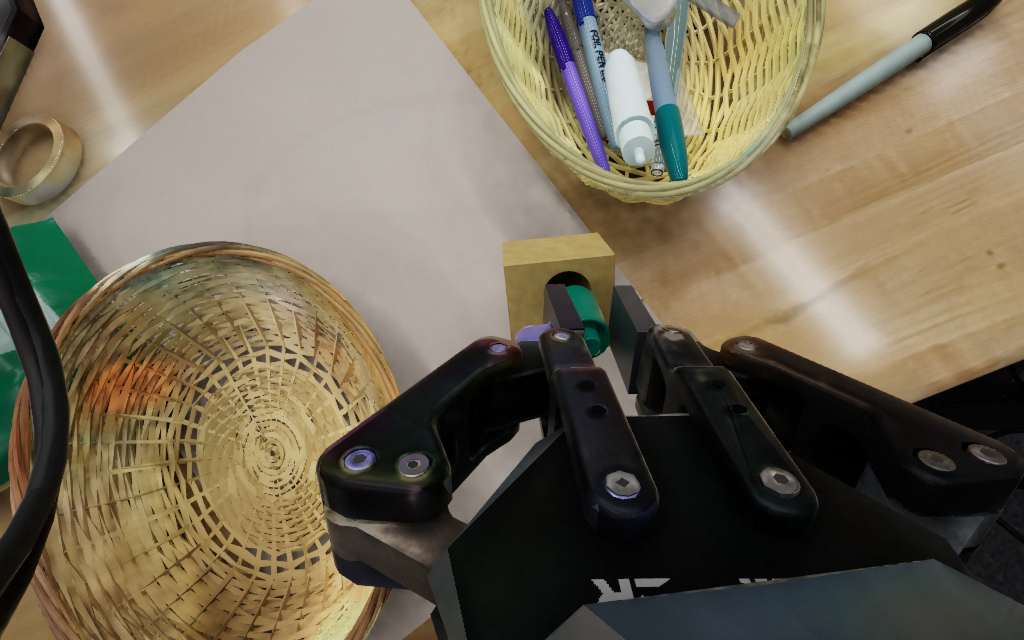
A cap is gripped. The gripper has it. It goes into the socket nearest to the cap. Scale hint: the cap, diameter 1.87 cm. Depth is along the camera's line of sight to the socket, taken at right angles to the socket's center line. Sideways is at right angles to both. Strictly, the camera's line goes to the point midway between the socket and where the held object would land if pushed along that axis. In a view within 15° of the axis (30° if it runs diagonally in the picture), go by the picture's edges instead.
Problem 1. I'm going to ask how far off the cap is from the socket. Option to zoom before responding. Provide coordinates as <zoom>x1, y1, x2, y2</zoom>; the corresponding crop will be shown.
<zoom>510, 250, 640, 380</zoom>
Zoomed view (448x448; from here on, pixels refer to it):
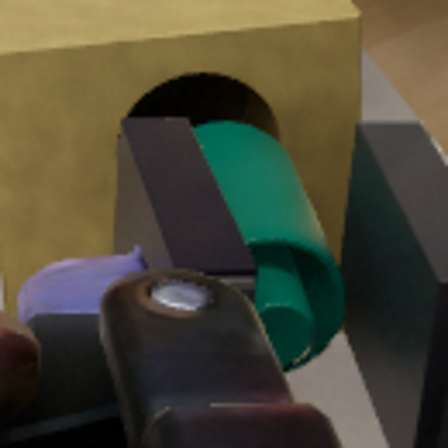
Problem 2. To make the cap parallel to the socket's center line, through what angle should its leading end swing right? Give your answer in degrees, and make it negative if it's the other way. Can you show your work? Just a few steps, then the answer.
Leading end at [219, 195]
30 mm back along its center line: [267, 308]
If it were straight, that would be at [264, 310]
The difference has a component of 3.4 px right
At about 9.86 px/mm, that's 3.4 / 9.86 = 0.3 mm
Its rear end leans asin(0.3 / 30) = 1° that way, so its leading end points left
Answer: 1
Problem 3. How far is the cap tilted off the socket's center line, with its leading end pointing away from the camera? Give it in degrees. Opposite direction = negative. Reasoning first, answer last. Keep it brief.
If it were straight, the cap would be seen about 25° from end-on
It's seen about 25° from end-on
Its rear end leans 25 - 25 = 0°
Answer: 0
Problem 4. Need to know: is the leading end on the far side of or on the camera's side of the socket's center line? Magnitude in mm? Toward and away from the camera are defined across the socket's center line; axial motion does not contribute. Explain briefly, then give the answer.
Leading end at [219, 195], socket at [198, 151]
Gap along the axis ≈ 0.3 mm
Pushed straight in, it lands at [219, 194]
Its miss has a component of 47.5 px away from the camera
Scale that way ≈ 7.7 px/mm
Offset = 47.5 / 7.7 = 6.2 mm
Answer: Far side, 6.2 mm
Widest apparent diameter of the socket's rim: 167 px
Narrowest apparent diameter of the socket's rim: 152 px
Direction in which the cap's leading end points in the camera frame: [-0.04, -0.41, 0.91]
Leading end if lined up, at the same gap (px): [198, 152]
